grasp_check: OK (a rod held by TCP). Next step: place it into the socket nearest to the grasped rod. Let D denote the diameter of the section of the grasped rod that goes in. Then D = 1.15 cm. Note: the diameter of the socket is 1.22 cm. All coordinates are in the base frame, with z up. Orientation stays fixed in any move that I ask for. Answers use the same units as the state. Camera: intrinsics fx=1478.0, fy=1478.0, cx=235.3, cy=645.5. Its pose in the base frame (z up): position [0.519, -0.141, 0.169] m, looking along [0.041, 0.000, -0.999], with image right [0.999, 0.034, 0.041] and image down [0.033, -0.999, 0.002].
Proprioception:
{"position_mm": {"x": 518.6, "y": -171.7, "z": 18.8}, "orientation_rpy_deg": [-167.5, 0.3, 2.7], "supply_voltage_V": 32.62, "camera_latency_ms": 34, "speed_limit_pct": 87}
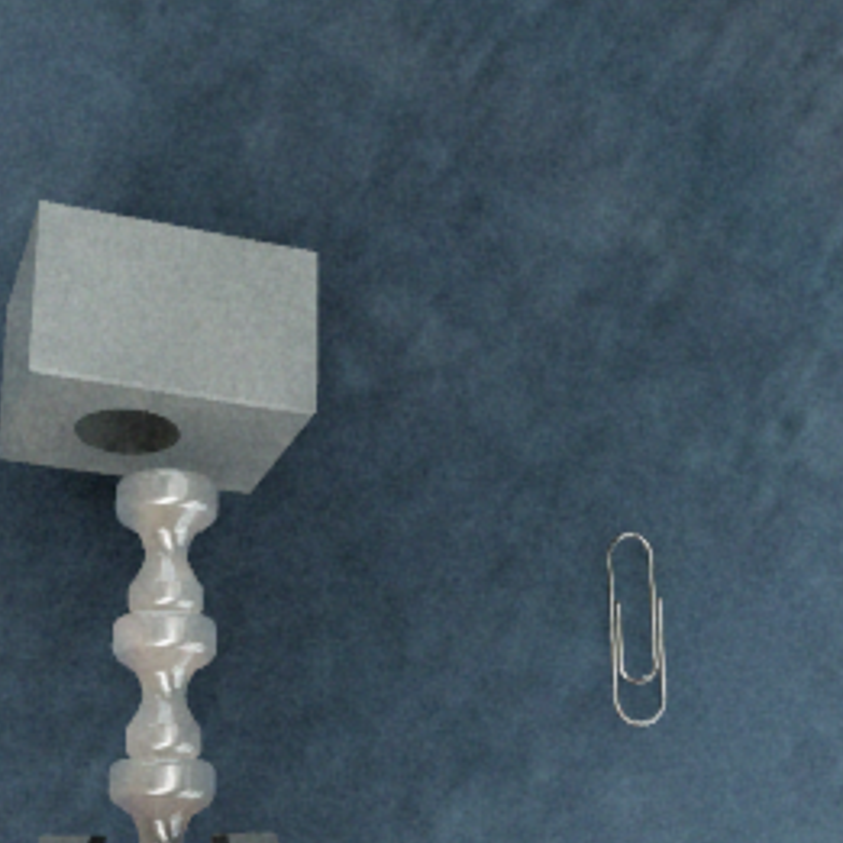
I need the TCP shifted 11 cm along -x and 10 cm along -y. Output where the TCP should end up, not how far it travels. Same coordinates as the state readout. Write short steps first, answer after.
Now at {"x": 518.6, "y": -171.7, "z": 18.8}
Move by {"x": -110.0, "y": -100.0, "z": 0.0}
x: 518.6 - 110.0 = 408.6
y: -171.7 - 100.0 = -271.7
z: 18.8 + 0.0 = 18.8
Final answer: {"x": 408.6, "y": -271.7, "z": 18.8}
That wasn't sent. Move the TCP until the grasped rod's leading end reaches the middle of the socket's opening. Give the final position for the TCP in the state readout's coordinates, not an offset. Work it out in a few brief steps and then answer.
Now at {"x": 518.6, "y": -171.7, "z": 18.8}
Move by {"x": -4.8, "y": 5.9, "z": -2.6}
x: 518.6 - 4.8 = 513.8
y: -171.7 + 5.9 = -165.8
z: 18.8 - 2.6 = 16.2
Final answer: {"x": 513.8, "y": -165.8, "z": 16.2}
